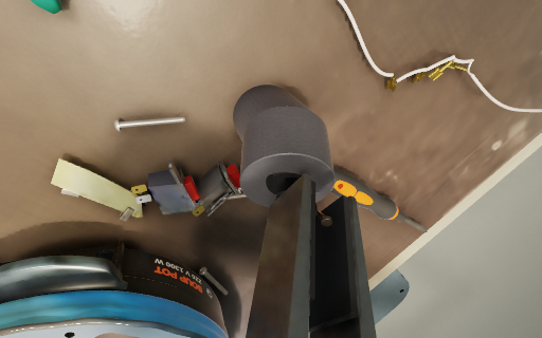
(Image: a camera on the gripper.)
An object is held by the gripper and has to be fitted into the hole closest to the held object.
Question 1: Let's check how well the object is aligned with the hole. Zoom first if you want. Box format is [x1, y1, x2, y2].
[240, 140, 350, 250]
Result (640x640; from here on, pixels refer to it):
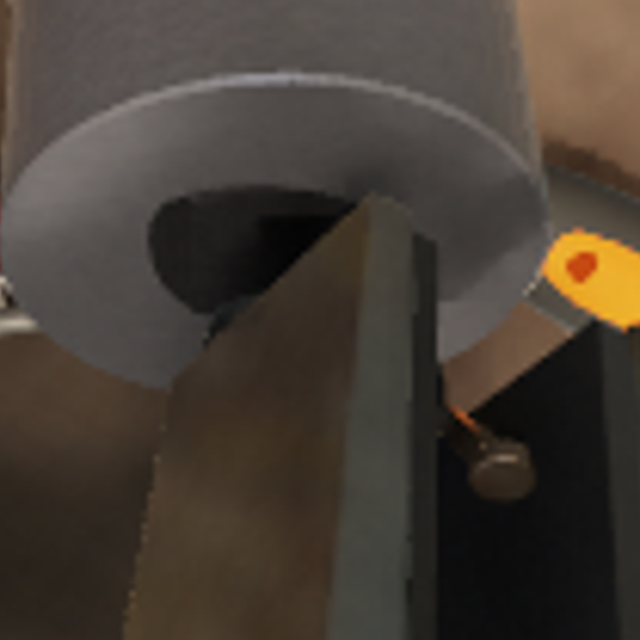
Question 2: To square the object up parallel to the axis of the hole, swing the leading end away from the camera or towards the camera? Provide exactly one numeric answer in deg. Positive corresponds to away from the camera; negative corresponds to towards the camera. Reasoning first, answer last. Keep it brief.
If it were straight, the object would be seen about 58° from end-on
It's seen about 48° from end-on
Its rear end leans 58 - 48 = 10° towards the camera, so its leading end points away from the camera
Final answer: -10
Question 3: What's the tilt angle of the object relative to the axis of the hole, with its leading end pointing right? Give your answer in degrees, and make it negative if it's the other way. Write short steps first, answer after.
Leading end at (325, 375)
10 mm back along its center line: (323, 464)
If it were straight, that would be at (331, 476)
The difference has a component of 7.8 px left
At about 11.85 px/mm, that's 7.8 / 11.85 = 0.7 mm
Its rear end leans asin(0.7 / 10) = 4° that way, so its leading end points right
Final answer: 4
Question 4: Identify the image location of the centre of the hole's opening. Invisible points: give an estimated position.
(272, 259)
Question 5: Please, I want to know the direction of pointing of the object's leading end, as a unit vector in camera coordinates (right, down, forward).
[0.08, -0.66, 0.75]
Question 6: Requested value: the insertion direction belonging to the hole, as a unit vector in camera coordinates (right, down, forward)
[0.00, -0.78, 0.62]
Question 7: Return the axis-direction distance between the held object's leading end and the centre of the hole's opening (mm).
12.6 mm
